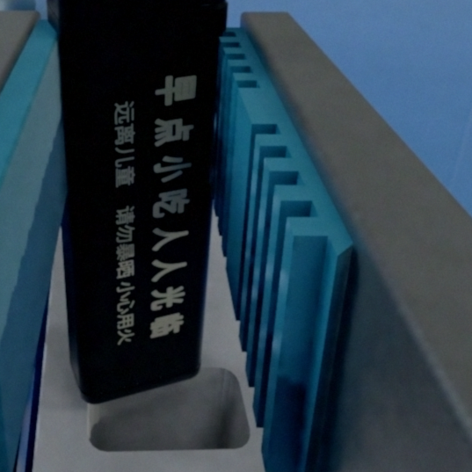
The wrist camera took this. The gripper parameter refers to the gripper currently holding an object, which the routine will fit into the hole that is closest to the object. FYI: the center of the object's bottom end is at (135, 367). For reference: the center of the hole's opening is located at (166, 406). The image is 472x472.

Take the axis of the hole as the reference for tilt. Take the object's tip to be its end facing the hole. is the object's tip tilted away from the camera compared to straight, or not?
yes

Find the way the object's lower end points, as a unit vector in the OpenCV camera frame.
[0.00, 0.87, 0.50]

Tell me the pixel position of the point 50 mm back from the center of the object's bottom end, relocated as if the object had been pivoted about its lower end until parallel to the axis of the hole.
(143, 84)

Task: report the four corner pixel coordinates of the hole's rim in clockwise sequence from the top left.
(88, 369), (235, 367), (254, 448), (86, 452)

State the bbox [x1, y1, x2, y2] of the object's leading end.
[66, 328, 205, 411]

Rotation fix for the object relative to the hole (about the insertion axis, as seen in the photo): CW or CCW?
CW

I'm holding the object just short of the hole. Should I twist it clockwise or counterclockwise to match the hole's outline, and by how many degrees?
Clockwise, 15.6 degrees.

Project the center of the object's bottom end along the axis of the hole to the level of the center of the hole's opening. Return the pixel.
(134, 377)

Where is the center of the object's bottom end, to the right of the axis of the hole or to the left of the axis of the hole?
left

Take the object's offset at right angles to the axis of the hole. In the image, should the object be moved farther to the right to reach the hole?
Yes

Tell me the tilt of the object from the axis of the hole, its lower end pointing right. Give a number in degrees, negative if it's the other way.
1.0

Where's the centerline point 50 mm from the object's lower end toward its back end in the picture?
(136, 91)

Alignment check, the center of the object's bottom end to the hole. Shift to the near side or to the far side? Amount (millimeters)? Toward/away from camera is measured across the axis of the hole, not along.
near side, 5.4 mm

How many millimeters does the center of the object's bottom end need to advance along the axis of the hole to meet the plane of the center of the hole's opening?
2.2 mm

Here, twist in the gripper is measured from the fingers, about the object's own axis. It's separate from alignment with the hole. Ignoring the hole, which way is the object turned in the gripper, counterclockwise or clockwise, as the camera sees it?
It's turned counterclockwise in the gripper.
